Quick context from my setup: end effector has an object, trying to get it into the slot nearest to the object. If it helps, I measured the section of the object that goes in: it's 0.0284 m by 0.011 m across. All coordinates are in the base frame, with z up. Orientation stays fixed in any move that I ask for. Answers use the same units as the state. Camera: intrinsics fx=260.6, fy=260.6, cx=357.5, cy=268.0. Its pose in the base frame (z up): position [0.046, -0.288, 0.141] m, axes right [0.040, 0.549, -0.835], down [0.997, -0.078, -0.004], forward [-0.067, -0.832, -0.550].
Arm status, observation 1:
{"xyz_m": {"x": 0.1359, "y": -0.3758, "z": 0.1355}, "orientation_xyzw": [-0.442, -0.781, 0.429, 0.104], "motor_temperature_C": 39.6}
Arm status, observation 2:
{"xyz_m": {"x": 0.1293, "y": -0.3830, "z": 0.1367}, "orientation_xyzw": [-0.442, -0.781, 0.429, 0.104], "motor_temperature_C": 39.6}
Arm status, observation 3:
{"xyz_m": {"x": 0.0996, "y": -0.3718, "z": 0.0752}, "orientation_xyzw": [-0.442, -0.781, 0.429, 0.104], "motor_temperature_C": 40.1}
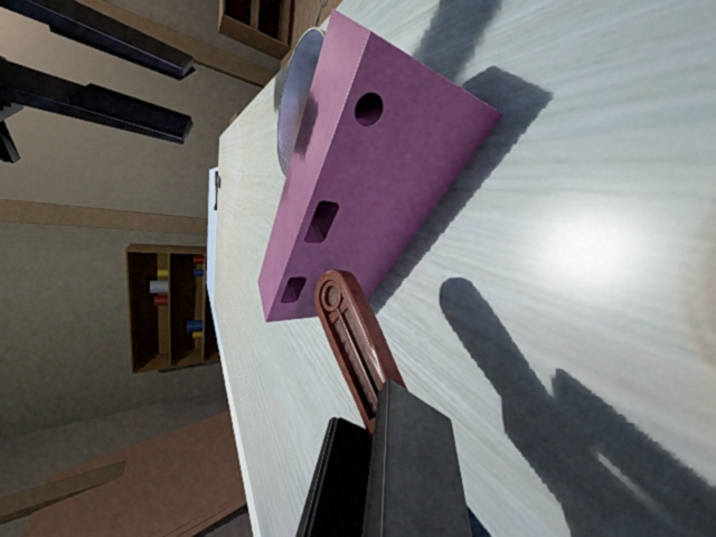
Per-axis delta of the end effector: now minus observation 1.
{"x": -0.0363, "y": 0.0040, "z": -0.0603}
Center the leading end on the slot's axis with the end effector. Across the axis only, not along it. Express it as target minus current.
{"x": -0.0087, "y": 0.0114, "z": 0.0004}
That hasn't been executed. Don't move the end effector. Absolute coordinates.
{"x": 0.0996, "y": -0.3718, "z": 0.0752}
